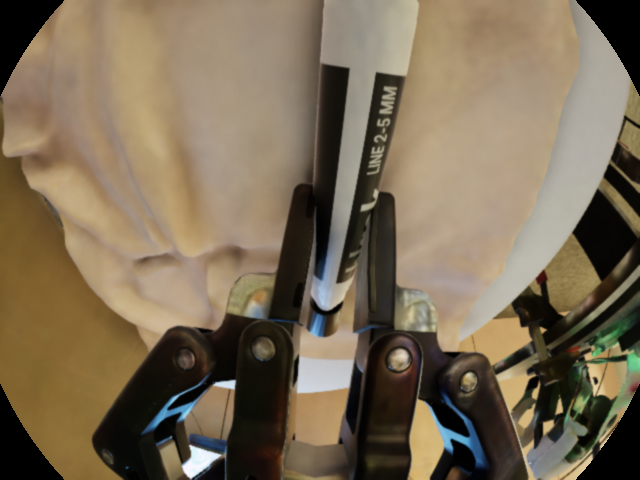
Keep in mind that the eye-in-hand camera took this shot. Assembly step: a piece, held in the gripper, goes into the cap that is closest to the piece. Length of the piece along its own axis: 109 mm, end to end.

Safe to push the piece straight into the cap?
Not yet. Move the piece 1.8 mm away from the camera. Then push it straight in.
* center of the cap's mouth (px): (326, 299)
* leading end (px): (326, 302)
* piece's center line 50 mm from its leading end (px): (340, 218)
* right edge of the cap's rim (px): (342, 302)
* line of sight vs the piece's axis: 29 deg
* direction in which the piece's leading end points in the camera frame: [-0.07, 0.69, 0.72]
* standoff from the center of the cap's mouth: 0.5 mm
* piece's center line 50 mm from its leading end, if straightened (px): (342, 217)
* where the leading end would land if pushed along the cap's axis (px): (325, 303)
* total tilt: 1 deg
